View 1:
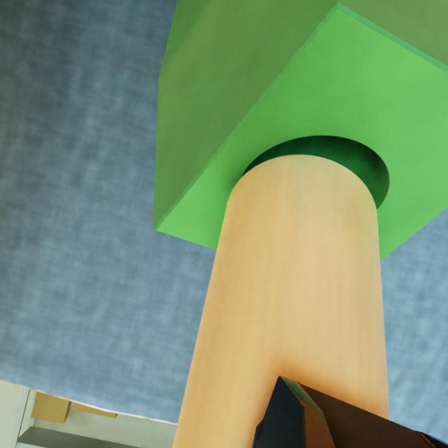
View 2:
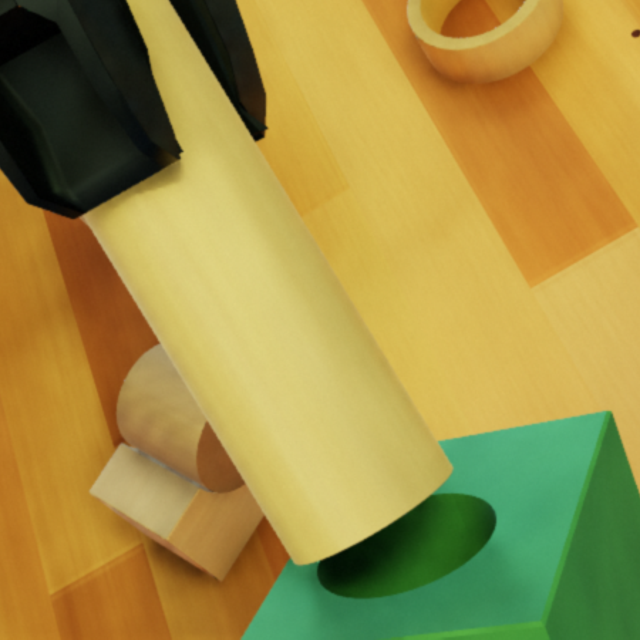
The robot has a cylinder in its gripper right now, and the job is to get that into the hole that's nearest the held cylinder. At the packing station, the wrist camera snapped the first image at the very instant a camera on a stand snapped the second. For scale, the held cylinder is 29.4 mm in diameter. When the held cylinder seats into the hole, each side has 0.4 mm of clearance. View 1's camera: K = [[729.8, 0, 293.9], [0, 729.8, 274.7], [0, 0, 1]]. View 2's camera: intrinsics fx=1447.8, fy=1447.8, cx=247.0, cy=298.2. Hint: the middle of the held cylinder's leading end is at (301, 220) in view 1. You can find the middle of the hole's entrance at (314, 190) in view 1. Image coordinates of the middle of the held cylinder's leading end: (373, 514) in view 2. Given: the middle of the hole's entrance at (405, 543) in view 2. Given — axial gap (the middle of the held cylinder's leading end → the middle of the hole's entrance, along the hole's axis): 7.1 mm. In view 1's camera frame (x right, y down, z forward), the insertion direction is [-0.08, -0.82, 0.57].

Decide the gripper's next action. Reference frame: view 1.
Swing the cylinder's tail end 6° to the right and 17° away from the viewer, pivoting on its leading end. Move the cylinder 3.2 mm to the right. Then guide it straight in.
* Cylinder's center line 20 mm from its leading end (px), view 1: (296, 286)
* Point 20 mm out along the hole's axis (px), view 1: (324, 272)
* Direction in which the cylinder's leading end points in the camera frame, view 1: [0.05, -0.63, 0.78]
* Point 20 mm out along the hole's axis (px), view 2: (363, 435)
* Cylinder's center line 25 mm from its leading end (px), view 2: (291, 380)
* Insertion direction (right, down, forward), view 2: [0.36, 0.89, 0.27]
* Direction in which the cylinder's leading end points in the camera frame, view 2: [0.52, 0.85, 0.00]
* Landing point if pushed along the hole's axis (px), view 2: (388, 552)
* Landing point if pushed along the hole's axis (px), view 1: (298, 193)
